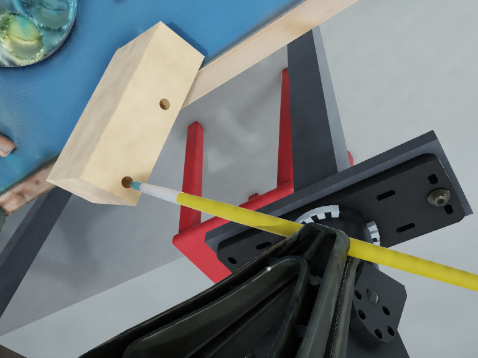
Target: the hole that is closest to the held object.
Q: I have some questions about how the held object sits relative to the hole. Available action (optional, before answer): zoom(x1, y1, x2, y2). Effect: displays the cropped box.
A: zoom(80, 150, 180, 250)
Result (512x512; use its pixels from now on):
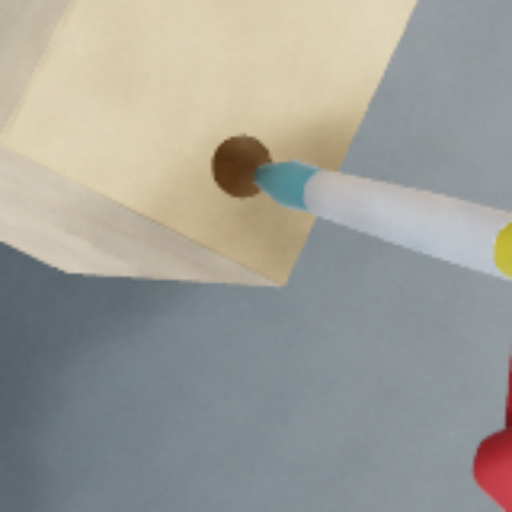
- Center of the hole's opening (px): (242, 166)
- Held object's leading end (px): (262, 175)
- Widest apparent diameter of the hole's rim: 64 px
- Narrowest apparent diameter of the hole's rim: 60 px
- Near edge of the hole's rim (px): (211, 167)
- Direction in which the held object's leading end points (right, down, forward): [-0.66, -0.13, 0.74]
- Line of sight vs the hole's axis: 23°
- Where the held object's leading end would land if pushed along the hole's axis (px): (255, 175)
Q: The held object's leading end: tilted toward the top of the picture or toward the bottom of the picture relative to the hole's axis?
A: Up
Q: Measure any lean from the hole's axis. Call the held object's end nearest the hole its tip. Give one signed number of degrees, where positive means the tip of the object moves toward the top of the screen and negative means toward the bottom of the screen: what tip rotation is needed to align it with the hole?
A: -9
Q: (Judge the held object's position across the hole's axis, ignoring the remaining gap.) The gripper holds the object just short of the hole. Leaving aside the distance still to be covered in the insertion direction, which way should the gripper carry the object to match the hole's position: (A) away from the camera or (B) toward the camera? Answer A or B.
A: B
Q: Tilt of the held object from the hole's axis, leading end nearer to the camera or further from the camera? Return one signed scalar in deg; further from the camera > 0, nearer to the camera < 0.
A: -4
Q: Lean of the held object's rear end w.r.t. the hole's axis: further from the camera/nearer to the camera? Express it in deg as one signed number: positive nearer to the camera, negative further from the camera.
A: -4
